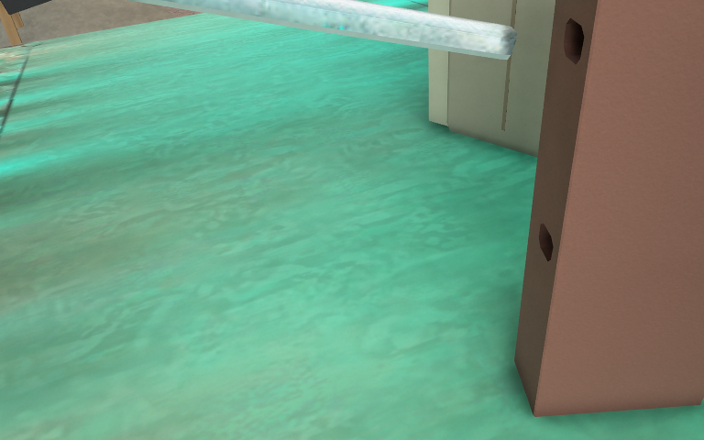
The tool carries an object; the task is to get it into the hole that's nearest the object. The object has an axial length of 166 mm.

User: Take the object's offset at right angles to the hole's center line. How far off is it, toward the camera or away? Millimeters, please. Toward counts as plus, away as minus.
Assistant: -7 mm
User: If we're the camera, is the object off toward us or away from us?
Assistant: away from us
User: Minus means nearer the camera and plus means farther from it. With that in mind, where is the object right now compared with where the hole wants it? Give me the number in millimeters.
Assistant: +7 mm
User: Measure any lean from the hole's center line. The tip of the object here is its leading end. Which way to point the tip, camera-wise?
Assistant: Toward the camera.
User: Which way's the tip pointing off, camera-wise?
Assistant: Away from the camera.
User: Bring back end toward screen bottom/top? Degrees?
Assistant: Toward screen bottom, 14°
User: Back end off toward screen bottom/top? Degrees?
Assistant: Toward screen top, 14°
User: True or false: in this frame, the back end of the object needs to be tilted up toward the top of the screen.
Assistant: False
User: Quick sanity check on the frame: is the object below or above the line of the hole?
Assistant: Above
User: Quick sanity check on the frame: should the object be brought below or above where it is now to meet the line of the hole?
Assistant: Below
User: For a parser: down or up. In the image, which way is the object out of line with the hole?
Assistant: up
